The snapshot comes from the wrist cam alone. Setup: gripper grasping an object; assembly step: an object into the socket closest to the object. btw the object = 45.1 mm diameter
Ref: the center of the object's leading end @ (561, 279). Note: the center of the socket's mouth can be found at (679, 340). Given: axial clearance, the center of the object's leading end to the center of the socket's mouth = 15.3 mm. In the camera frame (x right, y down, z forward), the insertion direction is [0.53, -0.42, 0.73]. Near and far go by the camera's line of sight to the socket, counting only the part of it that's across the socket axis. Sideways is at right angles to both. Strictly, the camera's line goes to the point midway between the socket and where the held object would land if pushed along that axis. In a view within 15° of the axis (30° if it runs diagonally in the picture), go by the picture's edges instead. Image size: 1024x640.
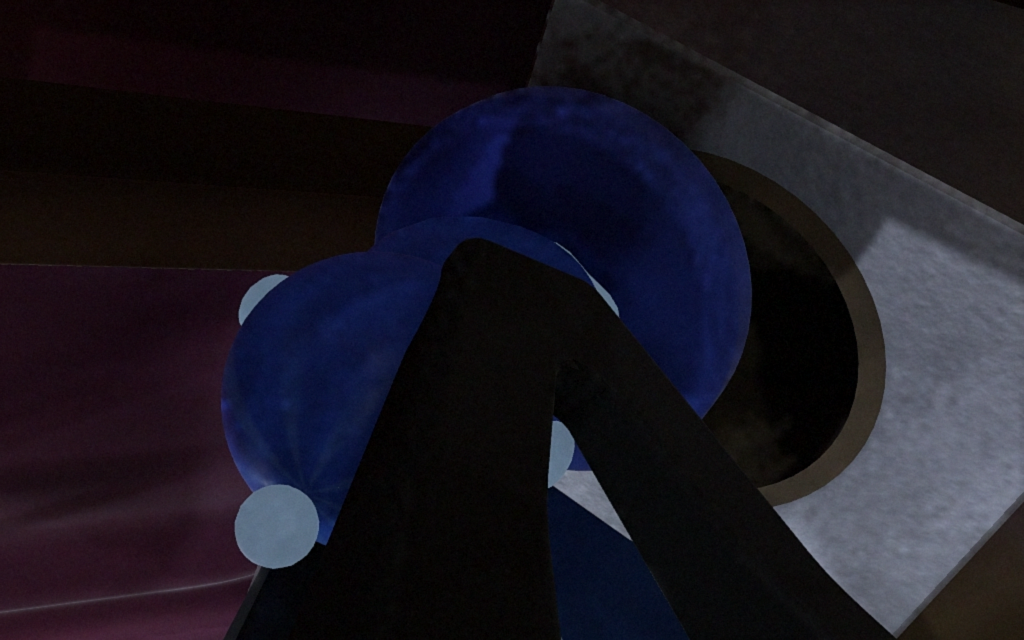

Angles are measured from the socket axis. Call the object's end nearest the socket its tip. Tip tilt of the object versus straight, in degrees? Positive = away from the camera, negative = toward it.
+8°
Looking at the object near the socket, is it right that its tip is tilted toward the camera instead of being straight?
No
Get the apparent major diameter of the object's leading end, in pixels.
385 px
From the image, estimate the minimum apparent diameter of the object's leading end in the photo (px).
330 px
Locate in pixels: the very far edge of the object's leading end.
(457, 384)
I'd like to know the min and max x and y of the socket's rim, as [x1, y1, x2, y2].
[530, 172, 858, 490]
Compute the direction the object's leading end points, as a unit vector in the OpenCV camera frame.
[0.44, -0.37, 0.82]
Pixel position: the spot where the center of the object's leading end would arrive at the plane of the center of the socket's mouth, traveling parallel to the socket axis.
(620, 232)
